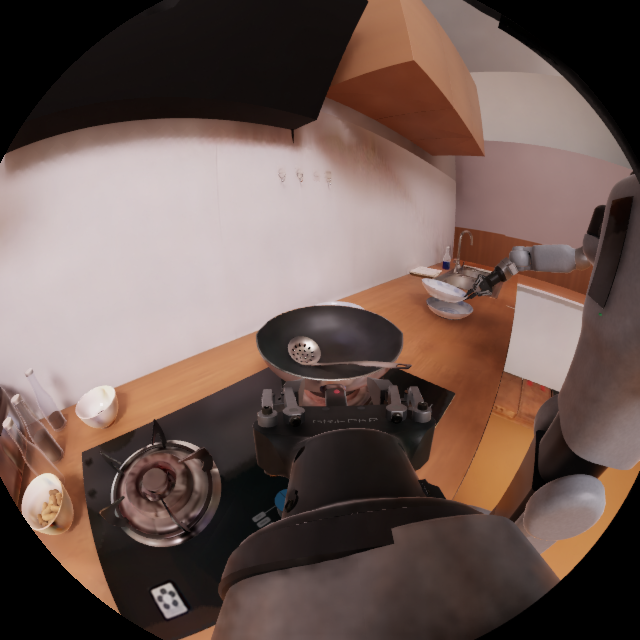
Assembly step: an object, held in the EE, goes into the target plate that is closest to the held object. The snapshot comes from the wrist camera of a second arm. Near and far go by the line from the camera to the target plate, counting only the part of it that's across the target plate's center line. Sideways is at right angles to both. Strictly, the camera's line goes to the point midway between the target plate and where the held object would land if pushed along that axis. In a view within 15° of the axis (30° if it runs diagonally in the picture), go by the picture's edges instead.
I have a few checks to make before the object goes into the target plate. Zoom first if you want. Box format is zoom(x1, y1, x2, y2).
zoom(380, 240, 510, 370)
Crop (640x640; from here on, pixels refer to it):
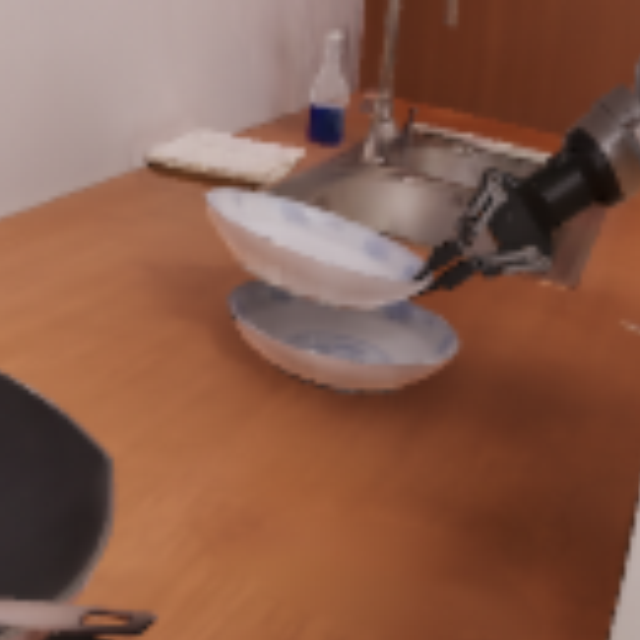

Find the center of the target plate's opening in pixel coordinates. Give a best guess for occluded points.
[344, 316]

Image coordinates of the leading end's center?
[305, 278]

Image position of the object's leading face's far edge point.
[309, 262]

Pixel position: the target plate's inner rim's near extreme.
[339, 357]

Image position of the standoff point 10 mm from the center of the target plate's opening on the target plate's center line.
[346, 305]

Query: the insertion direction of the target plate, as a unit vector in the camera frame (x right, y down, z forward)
[0.02, 0.91, 0.41]

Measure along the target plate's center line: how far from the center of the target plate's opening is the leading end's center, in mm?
Unclear from this far: probably 0 to 65 mm. A closer look would help.

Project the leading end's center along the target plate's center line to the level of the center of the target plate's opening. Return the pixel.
[301, 306]

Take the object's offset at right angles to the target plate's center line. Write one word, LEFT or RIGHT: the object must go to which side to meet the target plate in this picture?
RIGHT

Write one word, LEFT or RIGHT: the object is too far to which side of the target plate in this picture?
LEFT

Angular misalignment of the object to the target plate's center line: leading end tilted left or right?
Left

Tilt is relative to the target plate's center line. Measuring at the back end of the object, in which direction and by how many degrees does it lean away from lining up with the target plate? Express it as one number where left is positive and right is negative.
-9°
